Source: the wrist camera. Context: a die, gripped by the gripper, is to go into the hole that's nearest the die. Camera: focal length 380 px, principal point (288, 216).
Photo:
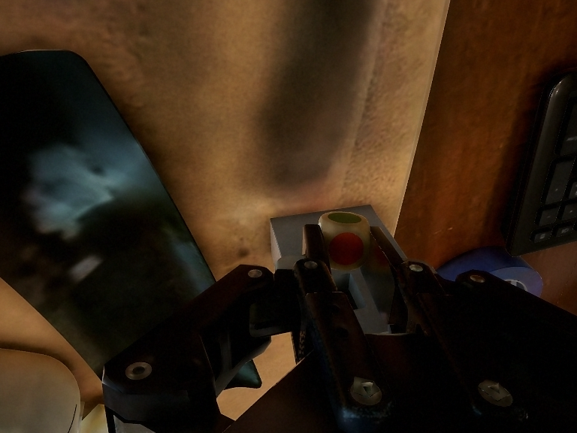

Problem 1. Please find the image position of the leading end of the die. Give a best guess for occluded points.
(340, 261)
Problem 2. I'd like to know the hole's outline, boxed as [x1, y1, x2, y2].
[308, 272, 367, 315]
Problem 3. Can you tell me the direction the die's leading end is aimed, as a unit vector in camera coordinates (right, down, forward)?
[-0.05, 0.95, 0.31]
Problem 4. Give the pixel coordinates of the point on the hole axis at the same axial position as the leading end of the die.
(340, 253)
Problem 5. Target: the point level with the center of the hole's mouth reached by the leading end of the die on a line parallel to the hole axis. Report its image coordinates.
(336, 300)
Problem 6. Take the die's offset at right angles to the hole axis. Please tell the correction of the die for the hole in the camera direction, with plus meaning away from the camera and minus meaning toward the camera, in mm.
+5.1 mm
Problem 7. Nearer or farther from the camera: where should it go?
farther
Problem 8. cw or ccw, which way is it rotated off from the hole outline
cw
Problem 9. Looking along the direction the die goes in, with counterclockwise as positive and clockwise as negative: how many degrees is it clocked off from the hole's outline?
-11°
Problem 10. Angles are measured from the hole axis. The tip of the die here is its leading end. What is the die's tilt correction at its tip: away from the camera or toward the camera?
The tip needs 19° away from the camera.
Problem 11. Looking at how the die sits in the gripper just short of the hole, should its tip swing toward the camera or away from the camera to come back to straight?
Its tip should swing 19° away from the camera.
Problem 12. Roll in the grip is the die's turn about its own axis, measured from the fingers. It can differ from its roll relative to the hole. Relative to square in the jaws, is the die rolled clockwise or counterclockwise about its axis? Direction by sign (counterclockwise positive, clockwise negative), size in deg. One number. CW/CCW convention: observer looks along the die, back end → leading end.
-1
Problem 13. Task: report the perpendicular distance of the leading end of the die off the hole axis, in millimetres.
5.1 mm
